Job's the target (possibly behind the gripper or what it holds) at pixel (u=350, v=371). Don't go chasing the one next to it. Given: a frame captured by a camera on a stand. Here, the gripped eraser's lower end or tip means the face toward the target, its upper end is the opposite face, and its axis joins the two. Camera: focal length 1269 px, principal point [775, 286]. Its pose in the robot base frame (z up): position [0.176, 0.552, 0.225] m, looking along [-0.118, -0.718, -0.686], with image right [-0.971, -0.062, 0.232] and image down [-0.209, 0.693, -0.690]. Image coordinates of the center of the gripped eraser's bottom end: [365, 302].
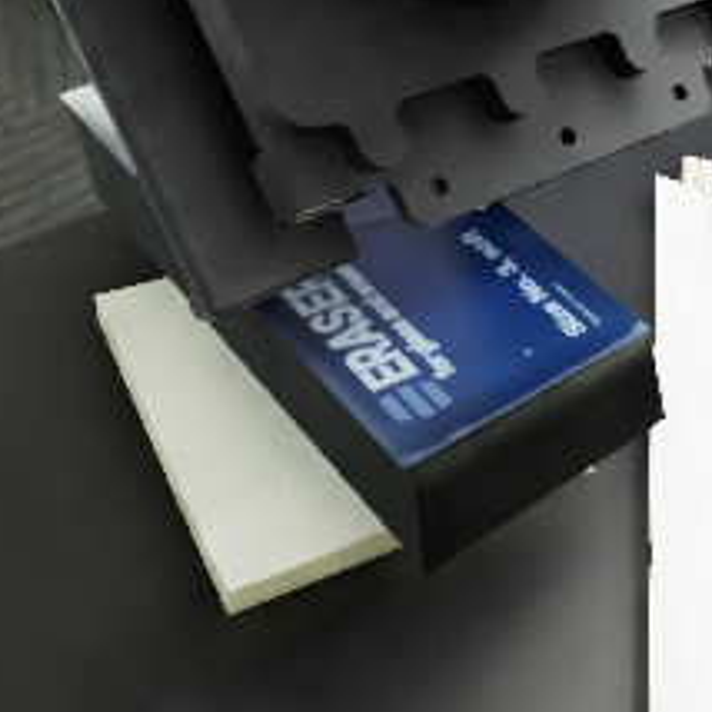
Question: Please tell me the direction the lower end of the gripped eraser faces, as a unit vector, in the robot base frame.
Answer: [-0.14, 0.03, -0.99]
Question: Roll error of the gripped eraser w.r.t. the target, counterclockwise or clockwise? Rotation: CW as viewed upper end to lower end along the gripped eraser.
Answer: Counterclockwise
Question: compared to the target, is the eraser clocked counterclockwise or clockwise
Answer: counterclockwise
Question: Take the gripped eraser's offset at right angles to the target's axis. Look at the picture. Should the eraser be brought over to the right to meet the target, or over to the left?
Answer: left
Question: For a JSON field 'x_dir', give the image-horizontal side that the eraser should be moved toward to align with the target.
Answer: left
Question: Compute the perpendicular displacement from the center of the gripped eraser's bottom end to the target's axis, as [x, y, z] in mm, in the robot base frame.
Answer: [1.6, 4.9, 0.0]
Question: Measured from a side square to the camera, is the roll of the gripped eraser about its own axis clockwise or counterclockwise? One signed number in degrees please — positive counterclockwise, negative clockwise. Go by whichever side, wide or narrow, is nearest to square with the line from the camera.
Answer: 25
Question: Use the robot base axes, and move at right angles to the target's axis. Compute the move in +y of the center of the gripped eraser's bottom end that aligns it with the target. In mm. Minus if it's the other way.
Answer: 4.9
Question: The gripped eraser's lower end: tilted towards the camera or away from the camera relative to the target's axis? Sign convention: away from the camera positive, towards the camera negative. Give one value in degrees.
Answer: -4
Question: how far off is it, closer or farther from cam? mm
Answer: farther, 4.2 mm
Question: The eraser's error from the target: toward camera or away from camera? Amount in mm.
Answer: Away from camera, 4.2 mm.
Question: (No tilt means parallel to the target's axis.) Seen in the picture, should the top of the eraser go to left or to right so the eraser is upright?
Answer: right
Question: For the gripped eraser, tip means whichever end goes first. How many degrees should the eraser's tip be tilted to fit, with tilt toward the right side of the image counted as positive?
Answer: -7°
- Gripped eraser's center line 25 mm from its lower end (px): [349, 207]
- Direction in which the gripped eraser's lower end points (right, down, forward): [-0.10, 0.73, 0.68]
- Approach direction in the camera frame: [-0.23, 0.69, 0.69]
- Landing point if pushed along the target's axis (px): [365, 355]
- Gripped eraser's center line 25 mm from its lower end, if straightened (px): [367, 213]
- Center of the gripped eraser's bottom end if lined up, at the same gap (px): [350, 317]
